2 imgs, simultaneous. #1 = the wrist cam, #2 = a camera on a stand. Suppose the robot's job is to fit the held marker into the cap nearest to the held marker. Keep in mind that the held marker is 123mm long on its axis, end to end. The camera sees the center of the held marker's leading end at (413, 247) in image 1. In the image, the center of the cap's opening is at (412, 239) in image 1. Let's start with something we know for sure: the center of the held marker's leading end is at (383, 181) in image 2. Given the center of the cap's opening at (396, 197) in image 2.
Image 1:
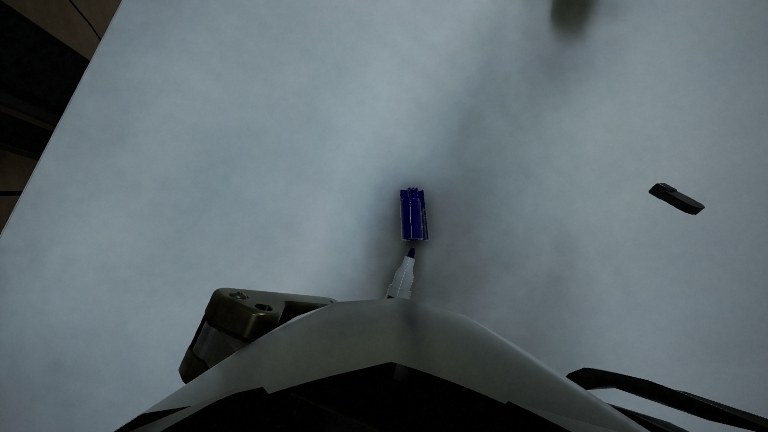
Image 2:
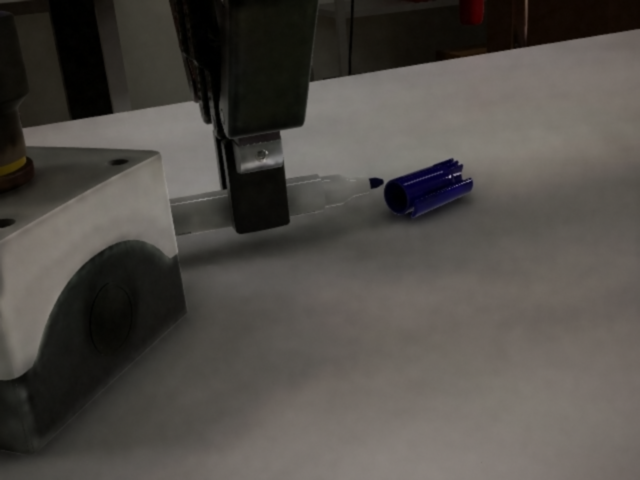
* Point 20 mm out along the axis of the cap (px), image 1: (414, 267)
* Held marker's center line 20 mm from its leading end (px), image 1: (404, 275)
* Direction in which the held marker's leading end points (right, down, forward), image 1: [0.32, -0.93, 0.18]
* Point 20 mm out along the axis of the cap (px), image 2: (361, 210)
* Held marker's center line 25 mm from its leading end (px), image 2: (327, 191)
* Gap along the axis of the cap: 6 mm
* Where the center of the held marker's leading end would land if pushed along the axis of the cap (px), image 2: (394, 177)
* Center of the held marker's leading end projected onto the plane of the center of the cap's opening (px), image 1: (412, 238)
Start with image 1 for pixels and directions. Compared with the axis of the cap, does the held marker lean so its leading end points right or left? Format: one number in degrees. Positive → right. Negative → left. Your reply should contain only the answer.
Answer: 21.0
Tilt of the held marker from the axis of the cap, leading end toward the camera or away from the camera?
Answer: Away
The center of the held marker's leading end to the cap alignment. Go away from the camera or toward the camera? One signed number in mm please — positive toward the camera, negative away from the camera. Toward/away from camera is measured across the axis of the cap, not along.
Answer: -9
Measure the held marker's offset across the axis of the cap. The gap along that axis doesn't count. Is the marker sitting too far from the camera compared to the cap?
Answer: No
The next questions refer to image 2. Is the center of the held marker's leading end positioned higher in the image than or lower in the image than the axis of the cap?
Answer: Higher
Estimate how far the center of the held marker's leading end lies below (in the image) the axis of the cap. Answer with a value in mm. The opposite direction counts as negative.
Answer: -8
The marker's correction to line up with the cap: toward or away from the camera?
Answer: Away
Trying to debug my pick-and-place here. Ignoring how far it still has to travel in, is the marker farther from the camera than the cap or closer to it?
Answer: Closer
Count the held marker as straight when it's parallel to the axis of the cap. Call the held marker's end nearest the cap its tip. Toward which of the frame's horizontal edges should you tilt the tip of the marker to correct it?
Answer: Toward the top edge
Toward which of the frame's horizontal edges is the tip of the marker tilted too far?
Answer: Toward the bottom edge
